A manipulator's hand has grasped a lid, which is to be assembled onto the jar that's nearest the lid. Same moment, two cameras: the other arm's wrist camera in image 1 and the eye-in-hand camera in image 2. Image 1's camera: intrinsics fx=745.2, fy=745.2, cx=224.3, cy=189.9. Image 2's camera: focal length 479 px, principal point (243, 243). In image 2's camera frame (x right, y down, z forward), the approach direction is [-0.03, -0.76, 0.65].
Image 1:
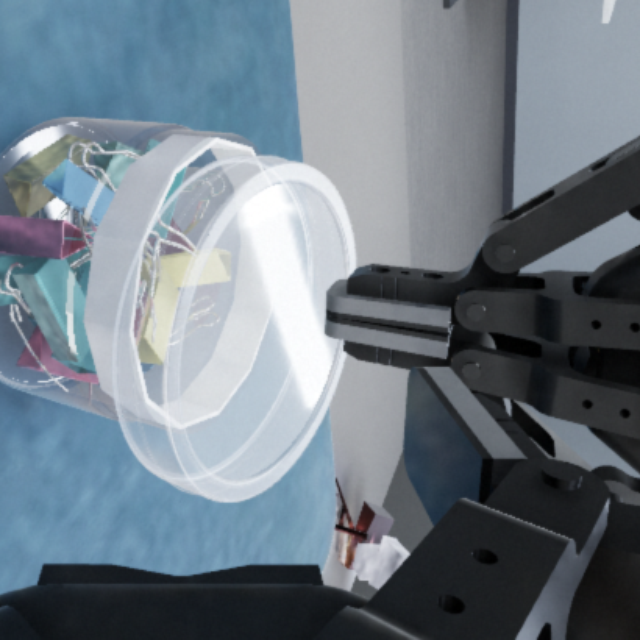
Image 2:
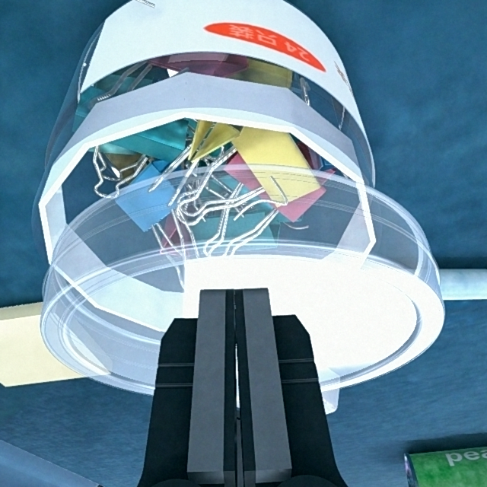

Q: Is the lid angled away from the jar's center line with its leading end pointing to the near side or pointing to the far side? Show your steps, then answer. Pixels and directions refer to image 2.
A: If it were straight, the lid would be seen about 54° from end-on
It's seen about 62° from end-on
Its tail end leans 62 - 54 = 8° to the far side, so its leading end points to the near side
Answer: Near side

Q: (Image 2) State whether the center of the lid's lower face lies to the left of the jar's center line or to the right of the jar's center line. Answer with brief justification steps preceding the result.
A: Leading end at (241, 285), jar at (210, 252)
Gap along the axis ≈ 7.4 mm
Pushed straight on, it lands at (241, 264)
Its miss has a component of 30.4 px right
Scale that way ≈ 3.47 px/mm
Offset = 30.4 / 3.47 = 8.8 mm
Answer: Right

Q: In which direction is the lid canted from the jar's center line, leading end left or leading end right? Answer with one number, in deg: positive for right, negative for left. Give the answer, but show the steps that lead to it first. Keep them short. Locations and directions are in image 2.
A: Leading end at (241, 285)
10 mm back along its center line: (242, 317)
If it were straight, that would be at (242, 315)
The difference has a component of 0.2 px right
At about 3.69 px/mm, that's 0.2 / 3.69 = 0.1 mm
Its tail end leans asin(0.1 / 10) = 1° that way, so its leading end points left
Answer: -1

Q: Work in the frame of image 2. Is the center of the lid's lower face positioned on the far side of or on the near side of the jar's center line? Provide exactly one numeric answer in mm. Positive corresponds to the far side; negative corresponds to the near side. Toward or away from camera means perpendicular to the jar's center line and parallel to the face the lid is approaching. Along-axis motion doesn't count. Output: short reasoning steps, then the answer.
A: Image 2: leading end at (241, 285), jar at (210, 252)
Image 1: leading end at (227, 316), jar at (217, 281)
Let g be the gap along the axis, d the offset away from image 2's camera, and s the offset to the right in image 2
s ≈ 8.8 mm
In image 2 it looks 9.0 mm out along the axis: 0.77 g + 0.64 d - 0.03 s = 9.0
In image 1 it looks 5.1 mm out along the axis: 0.88 g - 0.46 d + 0.14 s = 5.1
Solving: g = 7.3 mm, d = 5.6 mm
Answer: 5.6
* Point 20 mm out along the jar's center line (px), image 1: (273, 292)
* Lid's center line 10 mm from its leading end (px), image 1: (254, 324)
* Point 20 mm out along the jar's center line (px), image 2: (209, 312)
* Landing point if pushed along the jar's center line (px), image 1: (207, 312)
